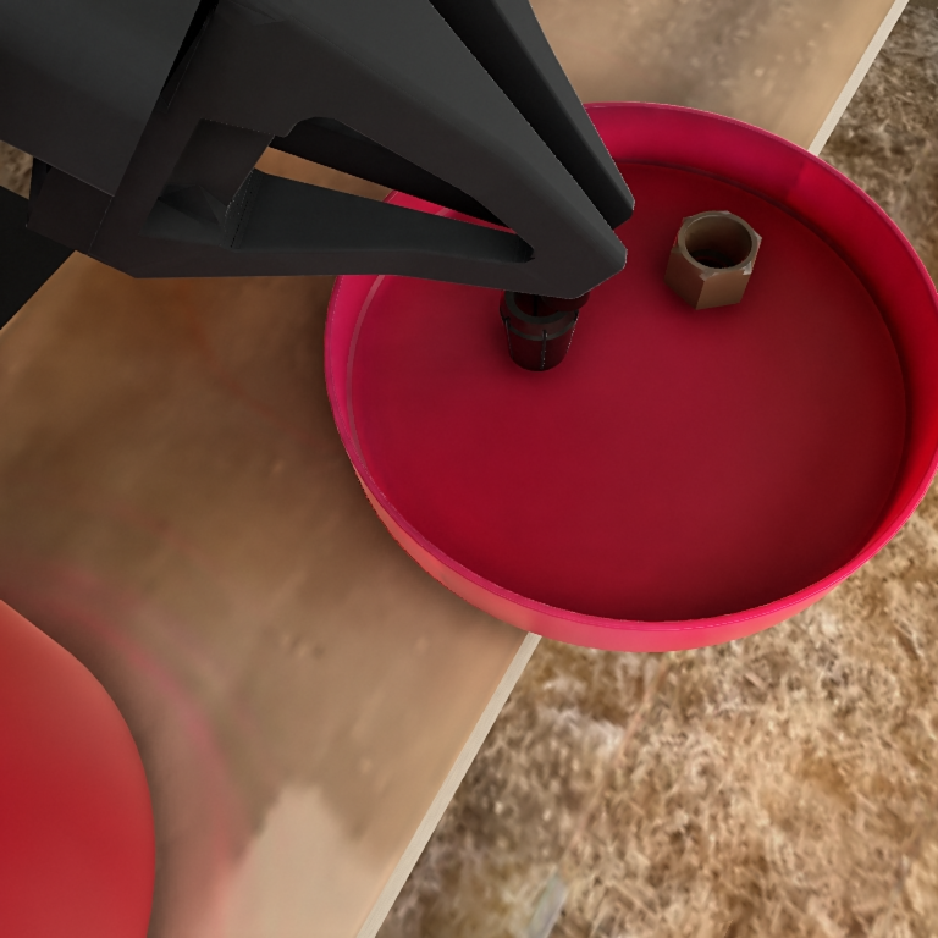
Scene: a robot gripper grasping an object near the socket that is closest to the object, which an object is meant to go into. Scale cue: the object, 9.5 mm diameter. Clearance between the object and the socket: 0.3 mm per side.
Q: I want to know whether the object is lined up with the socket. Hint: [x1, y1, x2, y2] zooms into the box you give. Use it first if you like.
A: [460, 200, 630, 370]
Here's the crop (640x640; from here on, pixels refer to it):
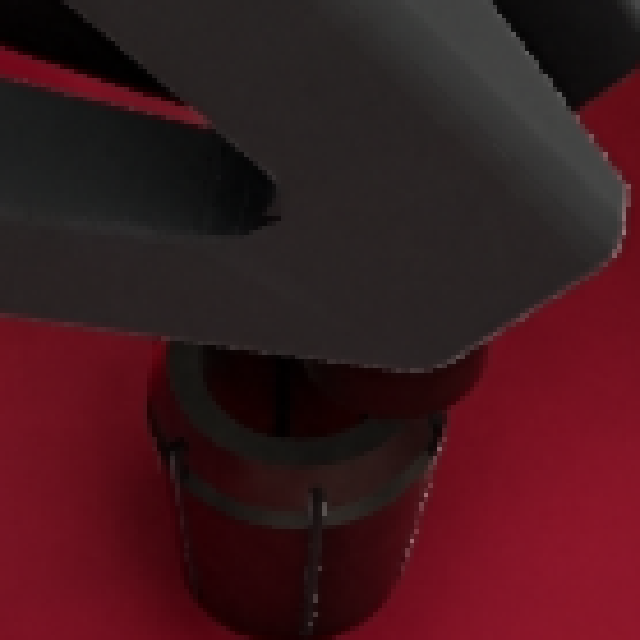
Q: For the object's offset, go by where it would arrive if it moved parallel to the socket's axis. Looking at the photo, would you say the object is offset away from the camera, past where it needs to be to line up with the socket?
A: No
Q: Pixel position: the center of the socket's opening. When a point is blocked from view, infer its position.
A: [299, 356]
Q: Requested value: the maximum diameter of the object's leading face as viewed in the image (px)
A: 193 px
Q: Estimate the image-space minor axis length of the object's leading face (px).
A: 158 px
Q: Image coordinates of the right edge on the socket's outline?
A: [400, 362]
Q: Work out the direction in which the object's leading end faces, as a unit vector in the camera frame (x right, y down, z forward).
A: [0.06, 0.41, 0.91]
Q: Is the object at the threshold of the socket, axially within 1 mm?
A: no
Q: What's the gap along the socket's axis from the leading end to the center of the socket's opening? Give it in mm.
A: 2.9 mm
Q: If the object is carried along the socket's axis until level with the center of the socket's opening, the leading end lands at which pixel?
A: [392, 379]
